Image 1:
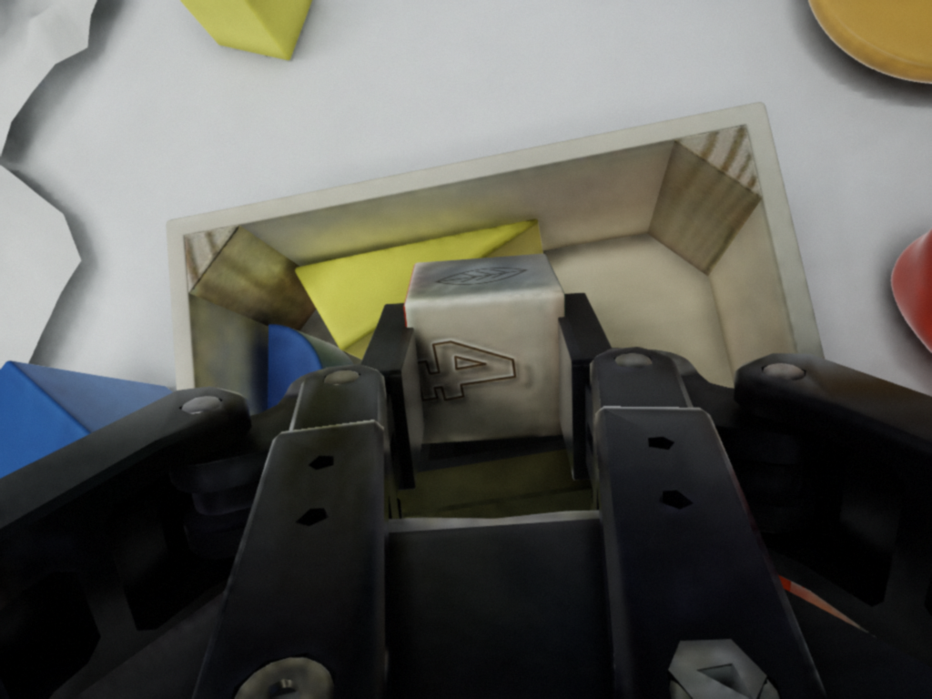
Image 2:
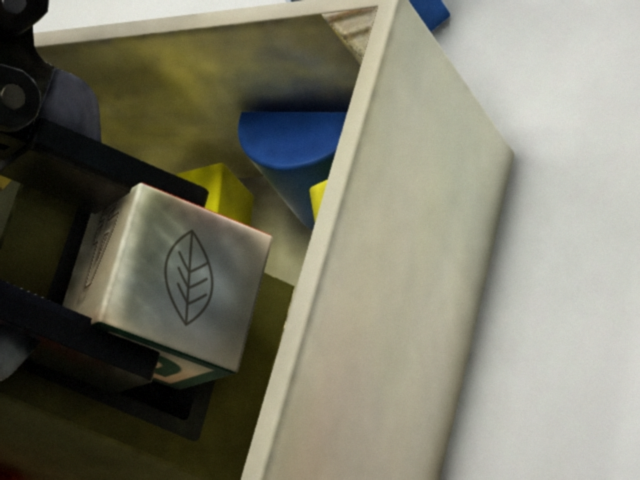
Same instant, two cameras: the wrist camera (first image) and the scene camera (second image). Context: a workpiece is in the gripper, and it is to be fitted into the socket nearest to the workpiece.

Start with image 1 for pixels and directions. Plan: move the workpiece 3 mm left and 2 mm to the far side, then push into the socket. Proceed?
No. That move goes the wrong way. Tilt the workpiece's back end 9° left, pivoting on its leading end. Twist it 4° clockwise, as seen from its back end. Shift the workpiece 3 mm right and 2 mm to the far side. Then guide it straight in.

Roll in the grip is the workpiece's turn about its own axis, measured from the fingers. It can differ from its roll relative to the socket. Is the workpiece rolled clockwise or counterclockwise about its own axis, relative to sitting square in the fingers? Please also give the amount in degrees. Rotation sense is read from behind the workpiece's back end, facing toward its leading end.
1° counterclockwise

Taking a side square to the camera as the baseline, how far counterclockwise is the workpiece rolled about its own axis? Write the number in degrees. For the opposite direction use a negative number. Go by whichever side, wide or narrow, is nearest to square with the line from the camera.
1
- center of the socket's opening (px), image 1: (505, 408)
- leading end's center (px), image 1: (489, 407)
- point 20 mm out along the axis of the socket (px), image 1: (486, 326)
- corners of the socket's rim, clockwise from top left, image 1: (441, 387), (570, 364), (586, 435), (426, 461)
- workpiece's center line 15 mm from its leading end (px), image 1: (485, 343)
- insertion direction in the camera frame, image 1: [0.22, 0.90, 0.38]
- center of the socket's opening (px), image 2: (137, 322)
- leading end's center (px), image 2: (134, 301)
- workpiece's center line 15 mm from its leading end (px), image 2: (162, 289)
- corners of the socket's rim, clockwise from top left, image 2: (88, 224), (225, 286), (187, 421), (43, 361)
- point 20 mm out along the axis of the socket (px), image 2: (176, 293)
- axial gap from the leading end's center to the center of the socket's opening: 2 mm
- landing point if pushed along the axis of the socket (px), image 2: (130, 305)
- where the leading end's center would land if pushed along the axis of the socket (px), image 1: (491, 417)

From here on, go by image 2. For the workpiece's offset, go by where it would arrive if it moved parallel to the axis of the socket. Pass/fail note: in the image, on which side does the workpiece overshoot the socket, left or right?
Left

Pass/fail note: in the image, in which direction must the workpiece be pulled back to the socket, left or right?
Right
